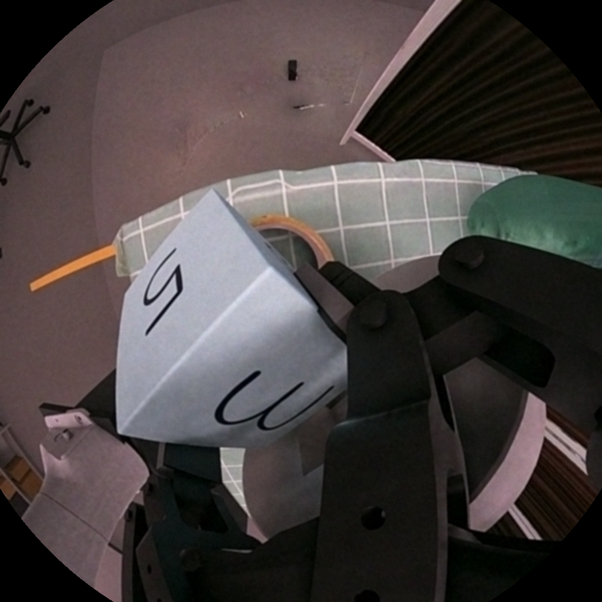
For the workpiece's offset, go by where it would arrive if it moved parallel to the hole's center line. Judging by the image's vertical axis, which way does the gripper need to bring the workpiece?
Up
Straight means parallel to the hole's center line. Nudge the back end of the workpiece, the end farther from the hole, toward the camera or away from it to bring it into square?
Away from it
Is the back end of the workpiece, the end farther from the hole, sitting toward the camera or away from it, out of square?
Toward the camera
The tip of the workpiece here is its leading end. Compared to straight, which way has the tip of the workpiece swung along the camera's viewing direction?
Away from the camera
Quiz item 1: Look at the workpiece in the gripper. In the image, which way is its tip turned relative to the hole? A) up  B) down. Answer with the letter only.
A
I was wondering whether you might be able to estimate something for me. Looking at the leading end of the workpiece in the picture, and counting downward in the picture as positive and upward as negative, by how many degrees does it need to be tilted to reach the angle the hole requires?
+6°
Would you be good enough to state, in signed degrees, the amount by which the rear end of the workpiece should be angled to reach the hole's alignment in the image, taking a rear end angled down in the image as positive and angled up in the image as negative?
-6°
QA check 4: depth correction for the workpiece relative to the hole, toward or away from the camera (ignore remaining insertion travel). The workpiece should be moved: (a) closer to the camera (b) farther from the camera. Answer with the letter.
a
